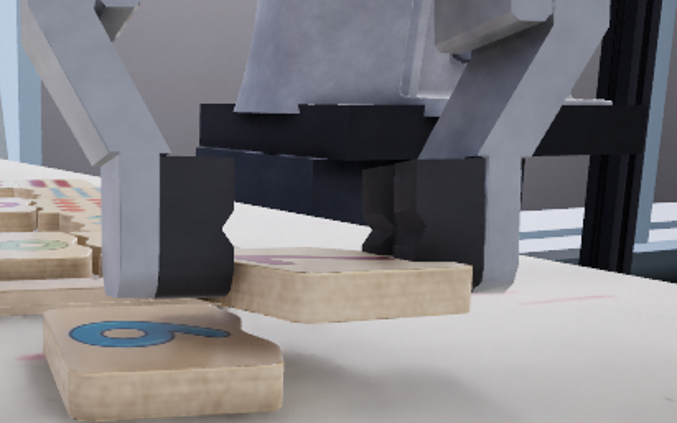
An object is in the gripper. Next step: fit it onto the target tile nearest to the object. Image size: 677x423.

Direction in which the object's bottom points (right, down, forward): [-0.01, 0.99, 0.13]

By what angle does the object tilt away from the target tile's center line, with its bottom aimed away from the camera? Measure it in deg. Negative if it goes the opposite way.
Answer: -5

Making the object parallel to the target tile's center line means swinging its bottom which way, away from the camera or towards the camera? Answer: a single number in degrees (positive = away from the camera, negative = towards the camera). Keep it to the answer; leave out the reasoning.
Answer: +5
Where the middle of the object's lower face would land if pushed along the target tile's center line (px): x=311, y=330
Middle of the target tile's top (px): x=156, y=333

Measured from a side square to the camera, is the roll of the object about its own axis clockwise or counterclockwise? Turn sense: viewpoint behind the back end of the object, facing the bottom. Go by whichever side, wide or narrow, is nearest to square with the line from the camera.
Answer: Counterclockwise
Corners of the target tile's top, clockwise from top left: x=39, y=308, x=220, y=302, x=304, y=363, x=69, y=375
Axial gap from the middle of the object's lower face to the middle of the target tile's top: 4.2 mm

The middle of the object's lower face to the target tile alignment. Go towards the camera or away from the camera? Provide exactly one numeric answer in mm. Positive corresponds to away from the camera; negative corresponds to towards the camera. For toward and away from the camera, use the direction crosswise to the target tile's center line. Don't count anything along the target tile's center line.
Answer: -4.1

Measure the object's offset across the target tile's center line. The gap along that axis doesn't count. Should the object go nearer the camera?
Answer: Yes

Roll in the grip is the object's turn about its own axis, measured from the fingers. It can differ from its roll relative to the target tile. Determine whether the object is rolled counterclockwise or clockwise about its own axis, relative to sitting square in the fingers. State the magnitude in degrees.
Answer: Counterclockwise, 16°

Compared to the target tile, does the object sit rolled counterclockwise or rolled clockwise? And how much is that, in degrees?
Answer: Counterclockwise, 14°
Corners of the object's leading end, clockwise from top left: x=161, y=290, x=319, y=283, x=489, y=312, x=302, y=325
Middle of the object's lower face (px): x=312, y=300
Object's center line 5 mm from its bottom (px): x=313, y=263
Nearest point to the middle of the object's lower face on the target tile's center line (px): x=157, y=302
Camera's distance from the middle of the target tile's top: 12.8 cm
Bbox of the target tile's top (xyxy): [39, 302, 304, 375]
